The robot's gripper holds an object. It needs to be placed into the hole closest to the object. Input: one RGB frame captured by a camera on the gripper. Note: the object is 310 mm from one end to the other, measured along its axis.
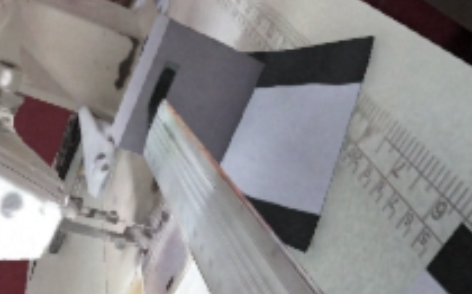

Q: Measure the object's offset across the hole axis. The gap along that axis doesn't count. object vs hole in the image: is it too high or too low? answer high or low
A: low
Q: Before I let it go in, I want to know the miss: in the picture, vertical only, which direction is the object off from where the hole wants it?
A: Down
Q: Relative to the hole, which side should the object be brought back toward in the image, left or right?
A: Right
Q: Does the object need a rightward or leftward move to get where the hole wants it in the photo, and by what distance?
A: Rightward, 7 mm
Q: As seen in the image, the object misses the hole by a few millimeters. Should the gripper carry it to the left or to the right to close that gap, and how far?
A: To the right, 7 mm
